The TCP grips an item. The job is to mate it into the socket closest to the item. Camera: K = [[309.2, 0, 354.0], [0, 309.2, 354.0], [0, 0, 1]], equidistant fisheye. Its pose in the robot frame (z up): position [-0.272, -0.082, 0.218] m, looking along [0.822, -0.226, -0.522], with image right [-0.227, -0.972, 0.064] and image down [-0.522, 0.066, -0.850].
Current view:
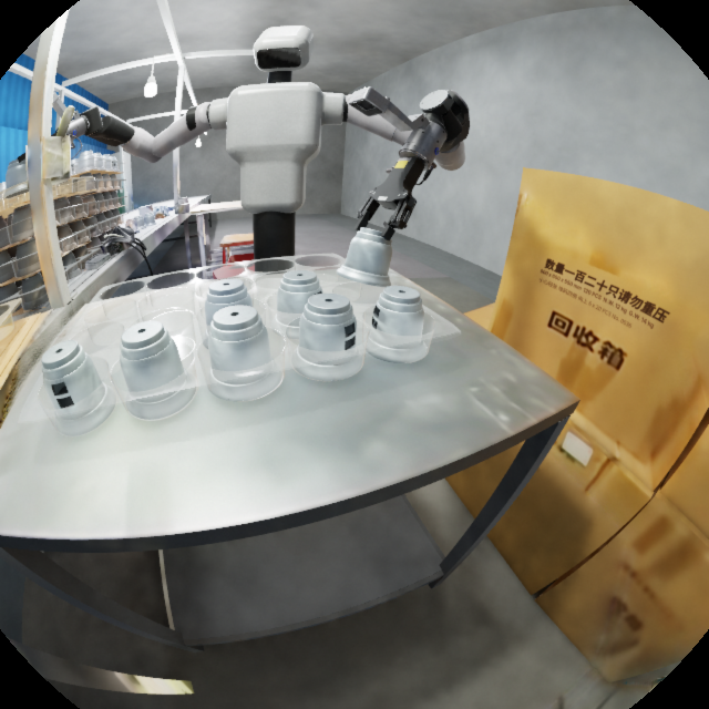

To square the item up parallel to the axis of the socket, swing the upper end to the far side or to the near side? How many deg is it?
Near side, 9 degrees

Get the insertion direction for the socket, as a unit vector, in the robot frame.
[0.00, 0.00, -1.00]

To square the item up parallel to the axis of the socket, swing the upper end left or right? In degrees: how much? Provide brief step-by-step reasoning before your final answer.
Leading end at (363, 279)
50 mm back along its center line: (371, 249)
If it were straight, that would be at (365, 249)
The difference has a component of 5.2 px right
At about 0.63 px/mm, that's 5.2 / 0.63 = 8.3 mm
Its upper end leans asin(8.3 / 50) = 10° that way, so its leading end points left
Answer: Left, 10 degrees

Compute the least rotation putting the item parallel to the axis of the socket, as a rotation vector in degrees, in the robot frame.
[-12, -6, 0]
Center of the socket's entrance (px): (363, 291)
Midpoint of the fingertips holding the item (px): (371, 233)
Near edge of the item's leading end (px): (363, 283)
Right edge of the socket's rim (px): (394, 294)
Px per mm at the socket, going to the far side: 0.2
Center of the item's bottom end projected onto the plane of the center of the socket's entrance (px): (362, 290)
